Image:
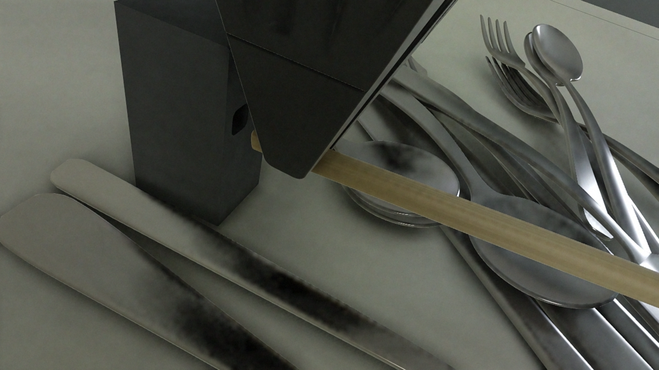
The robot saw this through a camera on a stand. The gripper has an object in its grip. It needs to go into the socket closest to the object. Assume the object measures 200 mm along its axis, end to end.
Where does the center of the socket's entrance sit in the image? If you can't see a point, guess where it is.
(240,119)
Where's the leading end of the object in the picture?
(256,135)
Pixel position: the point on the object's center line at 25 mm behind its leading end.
(343,169)
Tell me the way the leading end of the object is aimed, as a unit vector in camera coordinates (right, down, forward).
[-0.89, -0.36, 0.29]
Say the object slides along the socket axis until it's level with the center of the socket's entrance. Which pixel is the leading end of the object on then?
(232,125)
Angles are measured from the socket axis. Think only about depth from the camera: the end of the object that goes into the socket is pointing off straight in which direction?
Away from the camera
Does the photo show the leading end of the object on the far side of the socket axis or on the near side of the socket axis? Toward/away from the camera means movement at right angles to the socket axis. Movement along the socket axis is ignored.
near side
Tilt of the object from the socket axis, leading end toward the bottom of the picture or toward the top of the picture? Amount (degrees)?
3° down
